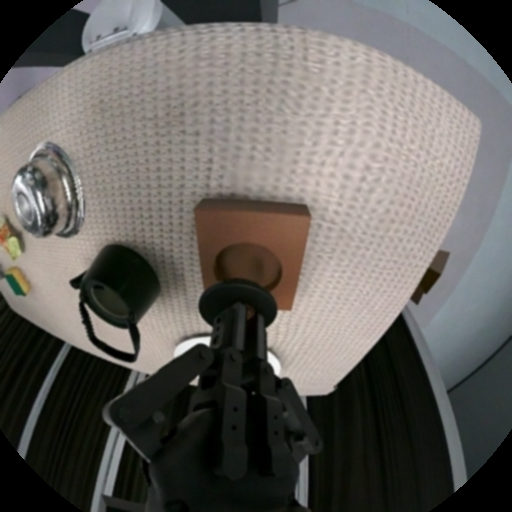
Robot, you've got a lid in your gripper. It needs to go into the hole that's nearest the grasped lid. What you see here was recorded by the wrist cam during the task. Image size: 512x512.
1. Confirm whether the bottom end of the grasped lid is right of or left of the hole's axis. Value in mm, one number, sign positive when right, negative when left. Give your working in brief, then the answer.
Leading end at [238, 300], hole at [247, 272]
Gap along the axis ≈ 29.0 mm
Pushed straight in, it lands at [242, 277]
Its miss has a component of 3.9 px left
Scale that way ≈ 1.14 px/mm
Offset = 3.9 / 1.14 = 3.4 mm
Answer: -3.4
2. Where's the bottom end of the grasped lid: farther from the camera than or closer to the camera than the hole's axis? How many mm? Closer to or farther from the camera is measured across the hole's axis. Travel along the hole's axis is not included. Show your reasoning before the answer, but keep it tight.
Leading end at [238, 300], hole at [247, 272]
Gap along the axis ≈ 29.0 mm
Pushed straight in, it lands at [242, 277]
Its miss has a component of 5.3 px farther from the camera
Scale that way ≈ 0.87 px/mm
Offset = 5.3 / 0.87 = 6.1 mm
Answer: Farther, 6.1 mm
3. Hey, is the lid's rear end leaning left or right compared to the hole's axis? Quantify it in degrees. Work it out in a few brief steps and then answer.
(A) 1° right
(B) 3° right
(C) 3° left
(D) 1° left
Leading end at [238, 300]
10 mm back along its center line: [237, 310]
If it were straight, that would be at [236, 310]
The difference has a component of 0.8 px right
At about 1.34 px/mm, that's 0.8 / 1.34 = 0.6 mm
Its rear end leans asin(0.6 / 10) = 3° that way, so its leading end points left
Answer: B
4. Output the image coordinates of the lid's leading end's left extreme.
[208, 296]
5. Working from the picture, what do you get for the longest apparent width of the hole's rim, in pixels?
70 px
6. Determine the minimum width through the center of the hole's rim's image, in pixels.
54 px
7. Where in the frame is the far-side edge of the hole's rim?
[243, 296]
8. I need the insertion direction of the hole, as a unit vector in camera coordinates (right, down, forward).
[0.06, -0.57, 0.82]
